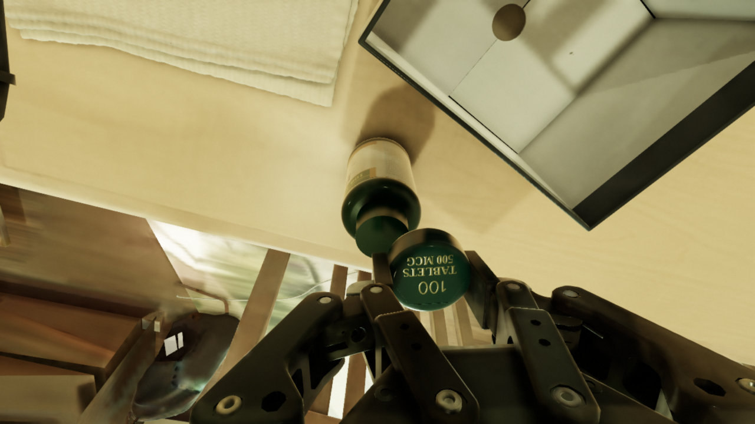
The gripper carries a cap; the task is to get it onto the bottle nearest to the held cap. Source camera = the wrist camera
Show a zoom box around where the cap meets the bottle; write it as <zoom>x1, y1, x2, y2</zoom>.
<zoom>320, 140, 550, 370</zoom>
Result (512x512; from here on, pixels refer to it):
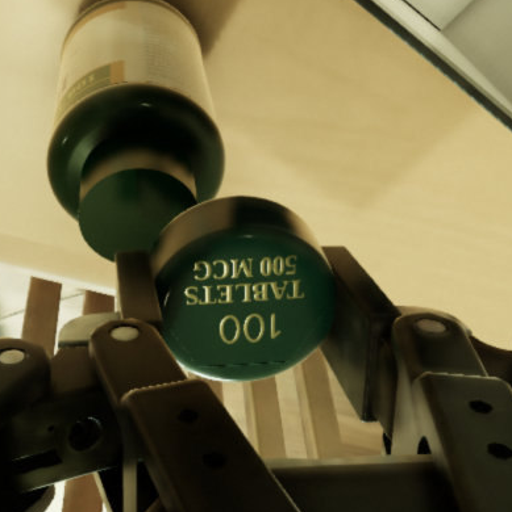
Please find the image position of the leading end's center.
[233, 270]
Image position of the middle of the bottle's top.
[139, 219]
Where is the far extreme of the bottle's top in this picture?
[146, 266]
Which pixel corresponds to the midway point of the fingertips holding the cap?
[228, 285]
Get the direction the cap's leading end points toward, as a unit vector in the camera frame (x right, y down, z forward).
[-0.01, -0.44, 0.90]
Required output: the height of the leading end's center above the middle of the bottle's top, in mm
24 mm
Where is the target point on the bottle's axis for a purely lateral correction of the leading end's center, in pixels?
[142, 281]
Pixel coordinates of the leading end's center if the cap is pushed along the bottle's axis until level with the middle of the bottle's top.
[220, 209]
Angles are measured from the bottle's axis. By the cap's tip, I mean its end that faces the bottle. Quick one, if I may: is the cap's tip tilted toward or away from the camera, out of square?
Away
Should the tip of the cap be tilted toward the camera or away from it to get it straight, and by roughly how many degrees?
Toward the camera, 5.4°
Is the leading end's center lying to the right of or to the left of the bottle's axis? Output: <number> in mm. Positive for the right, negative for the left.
21
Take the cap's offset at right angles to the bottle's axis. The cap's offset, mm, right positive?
21 mm
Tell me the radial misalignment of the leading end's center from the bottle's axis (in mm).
21 mm
